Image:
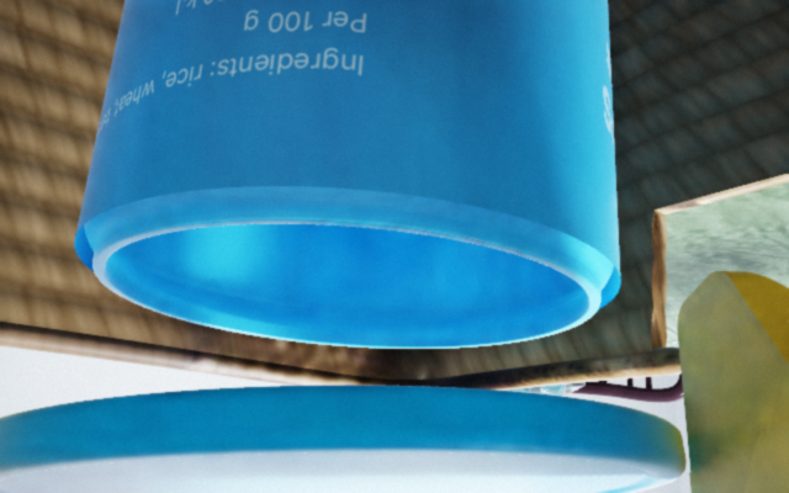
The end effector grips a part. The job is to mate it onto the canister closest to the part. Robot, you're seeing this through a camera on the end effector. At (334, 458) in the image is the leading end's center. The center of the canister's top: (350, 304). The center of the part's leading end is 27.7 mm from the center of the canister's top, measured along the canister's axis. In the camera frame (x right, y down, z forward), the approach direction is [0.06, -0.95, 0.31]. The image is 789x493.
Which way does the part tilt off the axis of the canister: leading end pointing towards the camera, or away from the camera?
Away

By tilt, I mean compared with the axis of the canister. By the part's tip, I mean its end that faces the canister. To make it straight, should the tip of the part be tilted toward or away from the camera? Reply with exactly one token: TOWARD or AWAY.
TOWARD

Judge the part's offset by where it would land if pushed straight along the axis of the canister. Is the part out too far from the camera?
No

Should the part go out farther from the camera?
Yes
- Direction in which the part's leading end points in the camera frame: [-0.02, -0.91, 0.41]
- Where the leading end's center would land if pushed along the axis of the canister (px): (348, 285)
